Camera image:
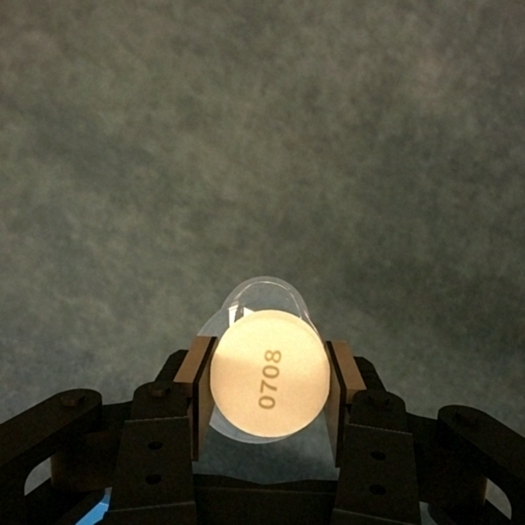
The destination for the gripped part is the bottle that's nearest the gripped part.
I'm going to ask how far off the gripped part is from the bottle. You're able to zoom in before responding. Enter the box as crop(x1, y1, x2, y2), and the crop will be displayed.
crop(130, 170, 440, 480)
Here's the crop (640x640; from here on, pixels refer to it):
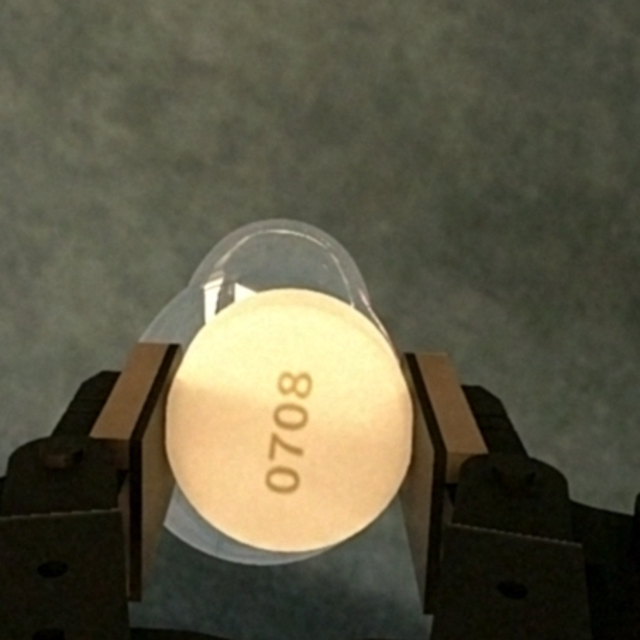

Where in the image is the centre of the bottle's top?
(254, 476)

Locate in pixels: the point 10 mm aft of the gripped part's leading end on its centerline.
(289, 418)

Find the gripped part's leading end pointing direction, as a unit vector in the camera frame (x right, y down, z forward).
[0.03, -0.07, 1.00]

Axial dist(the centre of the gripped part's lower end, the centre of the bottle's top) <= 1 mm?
no

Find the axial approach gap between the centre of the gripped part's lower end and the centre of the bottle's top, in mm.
7.7

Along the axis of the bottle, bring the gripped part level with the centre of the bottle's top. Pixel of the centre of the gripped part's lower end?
(290, 386)

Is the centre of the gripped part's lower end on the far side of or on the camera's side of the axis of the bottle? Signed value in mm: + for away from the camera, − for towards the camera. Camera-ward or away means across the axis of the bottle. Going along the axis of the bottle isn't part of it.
-15.7

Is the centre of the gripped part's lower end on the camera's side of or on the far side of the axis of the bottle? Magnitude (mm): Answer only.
15.7 mm to the camera's side

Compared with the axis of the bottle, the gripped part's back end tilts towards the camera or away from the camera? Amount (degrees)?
1 degree away

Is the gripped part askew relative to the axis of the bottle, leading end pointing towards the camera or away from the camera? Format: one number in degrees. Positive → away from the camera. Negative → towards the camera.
-1
